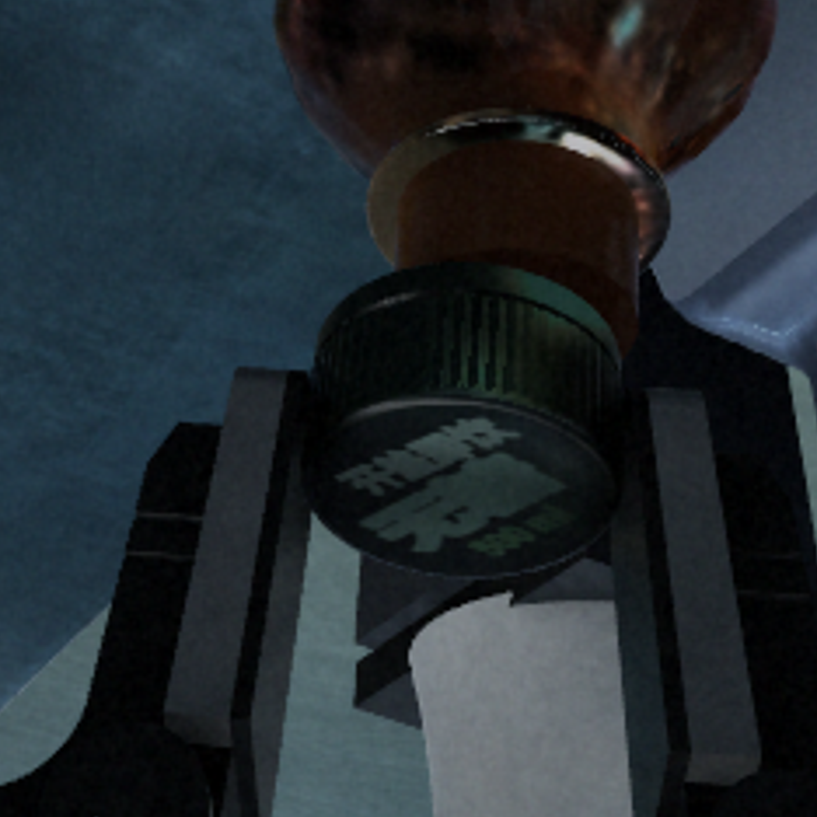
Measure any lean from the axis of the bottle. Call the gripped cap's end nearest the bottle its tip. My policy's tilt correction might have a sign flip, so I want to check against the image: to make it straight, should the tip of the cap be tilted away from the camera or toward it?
The tip should be tilted toward the camera.

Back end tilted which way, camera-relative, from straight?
Toward the camera.

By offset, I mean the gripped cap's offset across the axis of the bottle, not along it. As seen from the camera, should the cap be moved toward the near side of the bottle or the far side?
near

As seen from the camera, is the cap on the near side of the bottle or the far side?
far

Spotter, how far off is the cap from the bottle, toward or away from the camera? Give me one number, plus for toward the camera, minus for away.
-1.9 mm

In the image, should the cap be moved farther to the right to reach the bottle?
Yes

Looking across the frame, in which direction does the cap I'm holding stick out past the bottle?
To the left.
